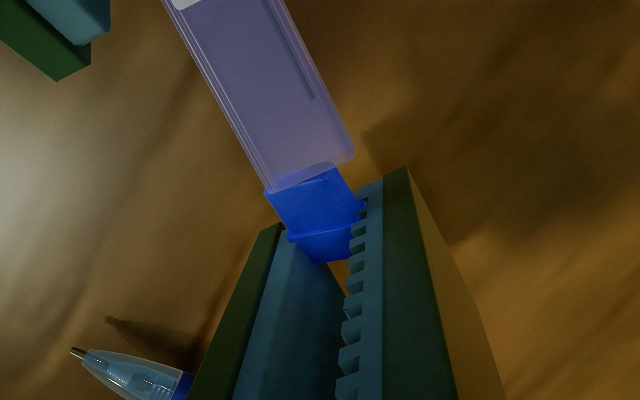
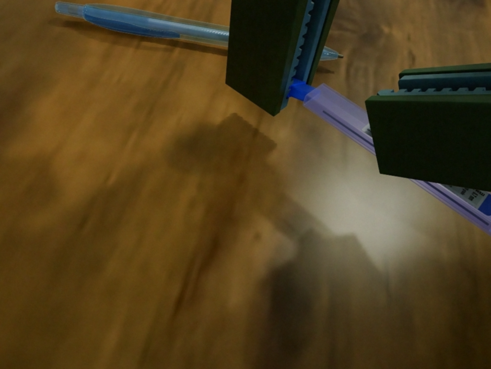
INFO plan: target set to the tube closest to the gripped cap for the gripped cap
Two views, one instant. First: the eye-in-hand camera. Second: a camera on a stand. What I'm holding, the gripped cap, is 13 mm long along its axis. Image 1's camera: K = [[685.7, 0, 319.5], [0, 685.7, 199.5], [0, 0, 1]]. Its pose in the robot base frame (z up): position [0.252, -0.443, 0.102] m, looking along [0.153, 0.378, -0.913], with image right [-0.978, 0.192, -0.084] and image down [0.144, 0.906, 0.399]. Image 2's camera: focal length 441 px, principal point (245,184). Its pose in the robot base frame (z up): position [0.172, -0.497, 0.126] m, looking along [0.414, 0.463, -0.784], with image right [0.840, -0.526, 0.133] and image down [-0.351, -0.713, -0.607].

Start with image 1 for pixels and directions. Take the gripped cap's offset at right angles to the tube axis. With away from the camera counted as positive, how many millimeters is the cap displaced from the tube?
3.8 mm
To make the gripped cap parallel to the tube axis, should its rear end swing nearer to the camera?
yes
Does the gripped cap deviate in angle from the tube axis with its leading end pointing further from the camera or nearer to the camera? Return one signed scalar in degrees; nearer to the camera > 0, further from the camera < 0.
13
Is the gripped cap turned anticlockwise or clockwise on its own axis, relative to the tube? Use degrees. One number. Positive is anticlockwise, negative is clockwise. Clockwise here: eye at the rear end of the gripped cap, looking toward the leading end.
19
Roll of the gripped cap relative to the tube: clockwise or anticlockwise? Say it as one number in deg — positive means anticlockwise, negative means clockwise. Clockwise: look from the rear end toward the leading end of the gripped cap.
19
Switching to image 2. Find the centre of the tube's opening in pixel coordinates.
(313,94)
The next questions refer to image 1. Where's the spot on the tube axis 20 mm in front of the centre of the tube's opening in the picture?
(385,309)
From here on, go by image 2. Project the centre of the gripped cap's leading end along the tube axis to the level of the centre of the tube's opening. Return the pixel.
(315,97)
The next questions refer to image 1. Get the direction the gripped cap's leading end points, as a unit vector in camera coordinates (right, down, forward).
[-0.46, -0.71, -0.53]
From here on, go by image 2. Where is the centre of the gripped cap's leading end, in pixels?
(313,96)
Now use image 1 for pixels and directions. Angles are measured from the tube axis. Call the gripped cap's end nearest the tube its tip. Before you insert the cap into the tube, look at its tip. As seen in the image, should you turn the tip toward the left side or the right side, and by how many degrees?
The right side, 4 degrees
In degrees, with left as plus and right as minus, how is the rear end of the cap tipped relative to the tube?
-4°
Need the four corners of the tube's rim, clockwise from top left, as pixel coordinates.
(277,180), (351,148), (349,159), (273,192)
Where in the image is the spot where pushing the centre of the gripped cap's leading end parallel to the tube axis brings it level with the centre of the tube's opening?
(293,170)
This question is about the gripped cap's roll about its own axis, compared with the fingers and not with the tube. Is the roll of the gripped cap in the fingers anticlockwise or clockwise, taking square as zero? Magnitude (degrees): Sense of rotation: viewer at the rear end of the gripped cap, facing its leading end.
anticlockwise, 18°
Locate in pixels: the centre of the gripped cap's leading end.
(296,176)
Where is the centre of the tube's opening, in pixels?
(312,170)
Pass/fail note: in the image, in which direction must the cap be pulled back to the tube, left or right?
Right
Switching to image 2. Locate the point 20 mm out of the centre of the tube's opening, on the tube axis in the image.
(269,64)
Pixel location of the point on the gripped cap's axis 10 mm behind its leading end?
(290,87)
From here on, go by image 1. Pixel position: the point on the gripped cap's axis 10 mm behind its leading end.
(334,234)
